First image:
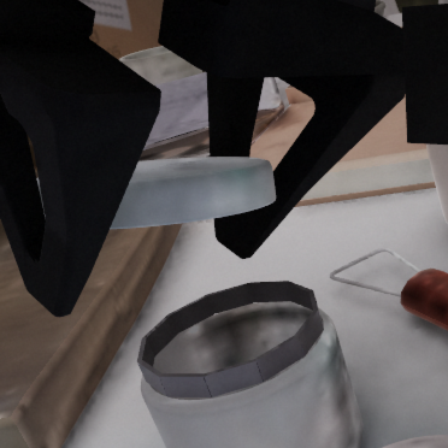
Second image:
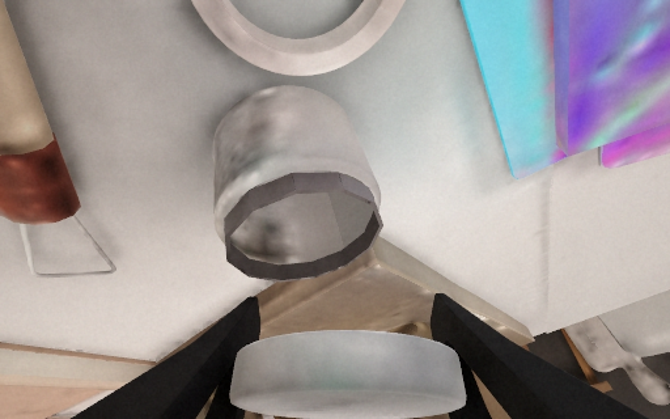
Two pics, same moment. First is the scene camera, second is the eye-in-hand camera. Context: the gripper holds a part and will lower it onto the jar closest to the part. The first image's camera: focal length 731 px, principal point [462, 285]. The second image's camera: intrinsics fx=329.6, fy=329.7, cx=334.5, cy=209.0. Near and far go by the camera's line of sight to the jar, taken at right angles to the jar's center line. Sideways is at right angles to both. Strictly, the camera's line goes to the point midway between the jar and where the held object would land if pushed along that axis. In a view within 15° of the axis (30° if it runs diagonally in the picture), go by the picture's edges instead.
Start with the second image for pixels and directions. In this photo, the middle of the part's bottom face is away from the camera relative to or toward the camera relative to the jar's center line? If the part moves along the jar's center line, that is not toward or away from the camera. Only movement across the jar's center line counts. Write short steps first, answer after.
The second image: leading end at [346, 364], jar at [307, 242]
The first image: leading end at [163, 207], jar at [229, 324]
Let g be the gap along the axis, d the offset away from the second image's camera, and s the offset to the right in the second image
s ≈ 3.4 mm
In the second image it looks 35.8 mm out along the axis: 0.84 g + 0.54 d - 0.01 s = 35.8
In the first image it looks -5.7 mm across the axis (right is positive): -0.61 d - 0.79 s = -5.7
Solving: g = 39.5 mm, d = 4.9 mm
Final answer: Away

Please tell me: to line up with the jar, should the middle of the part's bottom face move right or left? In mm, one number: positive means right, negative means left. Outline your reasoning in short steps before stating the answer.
Leading end at [346, 364], jar at [307, 242]
Gap along the axis ≈ 39.3 mm
Pushed straight on, it lands at [318, 247]
Its miss has a component of 9.7 px right
Scale that way ≈ 2.89 px/mm
Offset = 9.7 / 2.89 = 3.4 mm
Final answer: -3.4

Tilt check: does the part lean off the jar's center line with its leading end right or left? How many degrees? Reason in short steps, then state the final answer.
Leading end at [346, 364]
10 mm back along its center line: [346, 405]
If it were straight, that would be at [355, 403]
The difference has a component of 9.3 px left
At about 3.81 px/mm, that's 9.3 / 3.81 = 2.4 mm
Its back end leans asin(2.4 / 10) = 14° that way, so its leading end points right
Final answer: Right, 14°
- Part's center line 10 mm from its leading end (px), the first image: [157, 171]
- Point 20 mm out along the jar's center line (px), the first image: [207, 265]
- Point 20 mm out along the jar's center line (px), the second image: [319, 297]
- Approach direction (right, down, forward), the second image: [-0.23, -0.76, 0.60]
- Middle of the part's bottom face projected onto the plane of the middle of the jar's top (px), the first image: [209, 328]

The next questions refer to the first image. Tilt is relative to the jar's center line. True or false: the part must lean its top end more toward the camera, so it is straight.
True

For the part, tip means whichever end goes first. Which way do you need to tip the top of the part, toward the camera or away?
toward
